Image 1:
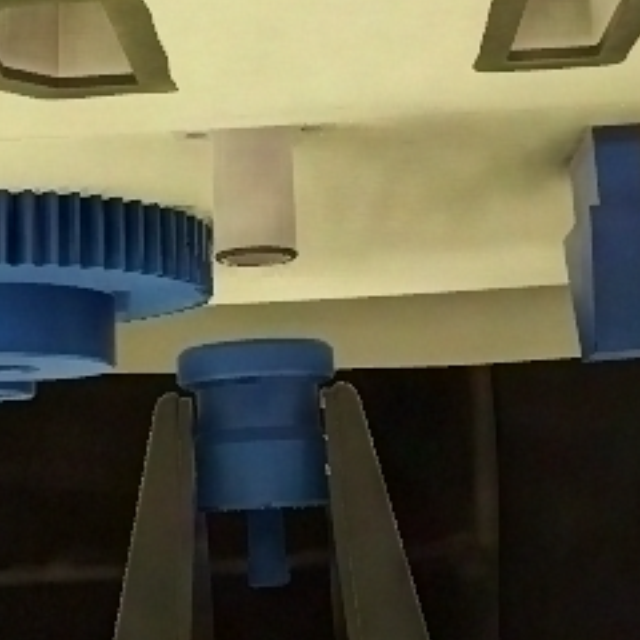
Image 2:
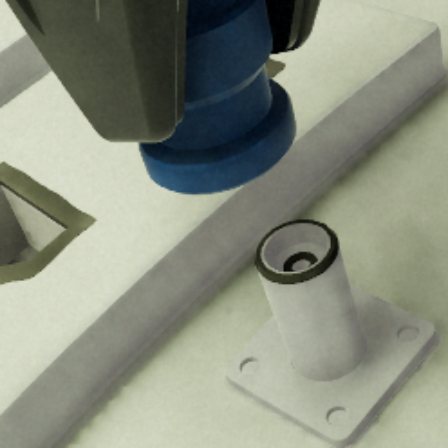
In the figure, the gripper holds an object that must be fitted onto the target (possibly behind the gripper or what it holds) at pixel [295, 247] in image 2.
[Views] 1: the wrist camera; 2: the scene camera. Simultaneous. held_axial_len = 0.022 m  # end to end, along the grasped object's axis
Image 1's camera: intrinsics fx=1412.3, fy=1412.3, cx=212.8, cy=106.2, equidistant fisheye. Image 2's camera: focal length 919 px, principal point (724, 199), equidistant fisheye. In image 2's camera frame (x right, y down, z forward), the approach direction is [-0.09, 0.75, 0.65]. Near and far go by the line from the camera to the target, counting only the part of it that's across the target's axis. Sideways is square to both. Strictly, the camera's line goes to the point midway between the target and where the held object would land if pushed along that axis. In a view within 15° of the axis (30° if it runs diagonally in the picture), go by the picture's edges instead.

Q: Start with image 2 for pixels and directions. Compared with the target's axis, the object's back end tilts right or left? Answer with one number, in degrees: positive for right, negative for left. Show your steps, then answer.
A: Leading end at (221, 146)
10 mm back along its center line: (196, 51)
If it were straight, that would be at (195, 53)
The difference has a component of 1.2 px right
At about 11.41 px/mm, that's 1.2 / 11.41 = 0.1 mm
Its back end leans asin(0.1 / 10) = 1° that way, so its leading end points left
Answer: +1
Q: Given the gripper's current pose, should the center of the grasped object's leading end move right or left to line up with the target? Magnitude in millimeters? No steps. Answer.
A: 4.0 mm right
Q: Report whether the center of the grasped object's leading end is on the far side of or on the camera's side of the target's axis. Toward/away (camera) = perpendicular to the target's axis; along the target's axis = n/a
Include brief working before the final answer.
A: Image 2: leading end at (221, 146), target at (295, 247)
Image 1: leading end at (254, 348), target at (256, 259)
Let g be the gap along the axis, d the offset away from image 2's camera, and s the offset to the right in image 2
s ≈ -4.0 mm
In image 2 it looks 10.8 mm out along the axis: 0.75 g + 0.66 d + 0.02 s = 10.8
In image 1 it looks 8.4 mm out along the axis: 0.98 g - 0.15 d + 0.09 s = 8.4
Solving: g = 9.8 mm, d = 5.4 mm
Answer: far side
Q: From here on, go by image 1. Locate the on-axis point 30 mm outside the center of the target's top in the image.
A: (268, 560)
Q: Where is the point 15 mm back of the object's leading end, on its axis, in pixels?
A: (263, 506)
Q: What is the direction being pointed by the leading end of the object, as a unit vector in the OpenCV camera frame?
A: [-0.05, -0.95, 0.30]
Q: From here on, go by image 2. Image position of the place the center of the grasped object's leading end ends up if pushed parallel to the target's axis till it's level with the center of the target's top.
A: (246, 225)
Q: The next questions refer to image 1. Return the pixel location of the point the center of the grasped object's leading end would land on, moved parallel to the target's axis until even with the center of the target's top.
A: (250, 247)
